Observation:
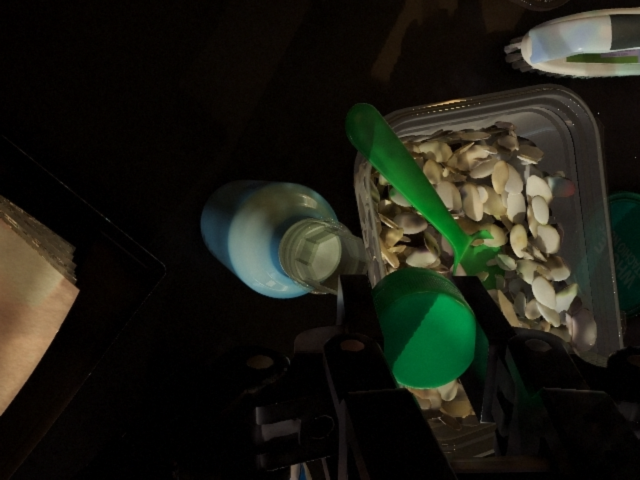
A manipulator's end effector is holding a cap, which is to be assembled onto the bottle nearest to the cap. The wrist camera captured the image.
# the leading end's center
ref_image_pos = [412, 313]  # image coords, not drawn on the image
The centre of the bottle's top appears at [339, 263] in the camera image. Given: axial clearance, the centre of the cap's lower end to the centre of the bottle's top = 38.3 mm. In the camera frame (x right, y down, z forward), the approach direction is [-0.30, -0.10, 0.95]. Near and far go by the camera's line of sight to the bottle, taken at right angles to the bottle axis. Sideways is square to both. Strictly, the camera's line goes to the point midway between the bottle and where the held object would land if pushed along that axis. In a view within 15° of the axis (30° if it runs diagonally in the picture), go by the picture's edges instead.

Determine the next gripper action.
Swing the cap's back end 14 deg up in the image and 11 deg away from the camera, pivoting on its leading end. Move the cap 4.3 mm up in the image and 9.3 mm towards the camera. Then slide it straight on.
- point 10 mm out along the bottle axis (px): [350, 268]
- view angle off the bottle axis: 21 deg
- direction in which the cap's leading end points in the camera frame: [-0.04, -0.24, 0.97]
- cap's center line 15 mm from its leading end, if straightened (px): [440, 326]
